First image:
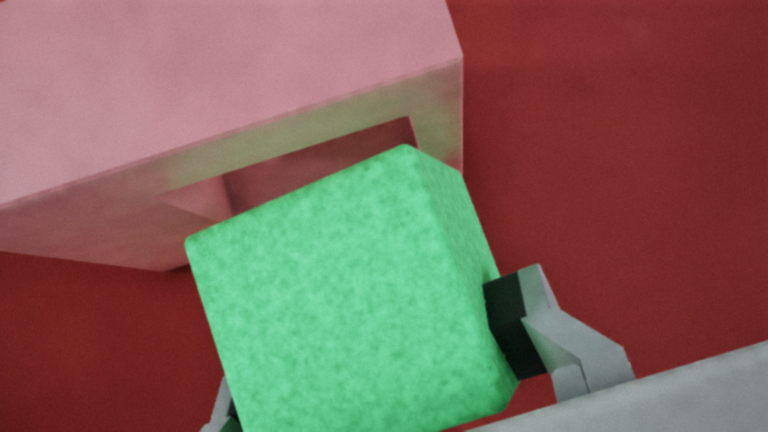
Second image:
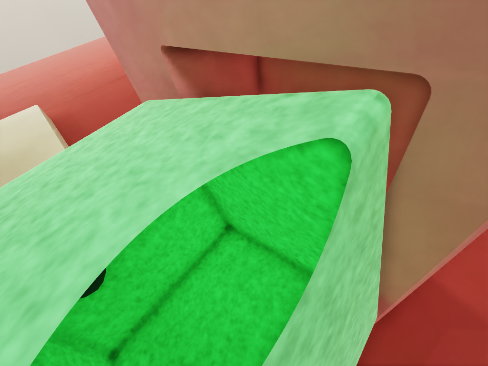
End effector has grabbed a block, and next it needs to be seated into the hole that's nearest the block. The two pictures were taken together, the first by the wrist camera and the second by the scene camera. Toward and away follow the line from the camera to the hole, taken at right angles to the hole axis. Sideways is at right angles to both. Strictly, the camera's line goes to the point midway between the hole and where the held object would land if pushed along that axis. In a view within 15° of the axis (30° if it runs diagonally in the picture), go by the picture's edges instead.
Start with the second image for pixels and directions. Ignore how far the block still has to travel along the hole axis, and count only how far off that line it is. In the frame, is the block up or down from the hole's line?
It's down from the line in the frame.

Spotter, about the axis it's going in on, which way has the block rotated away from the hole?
Counterclockwise

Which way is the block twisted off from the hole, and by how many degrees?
Counterclockwise, 12°

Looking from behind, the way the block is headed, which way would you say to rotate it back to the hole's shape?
Clockwise.

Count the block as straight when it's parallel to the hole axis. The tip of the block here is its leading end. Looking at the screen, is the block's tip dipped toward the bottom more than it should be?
No

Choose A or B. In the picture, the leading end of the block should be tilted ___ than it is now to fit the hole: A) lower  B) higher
A
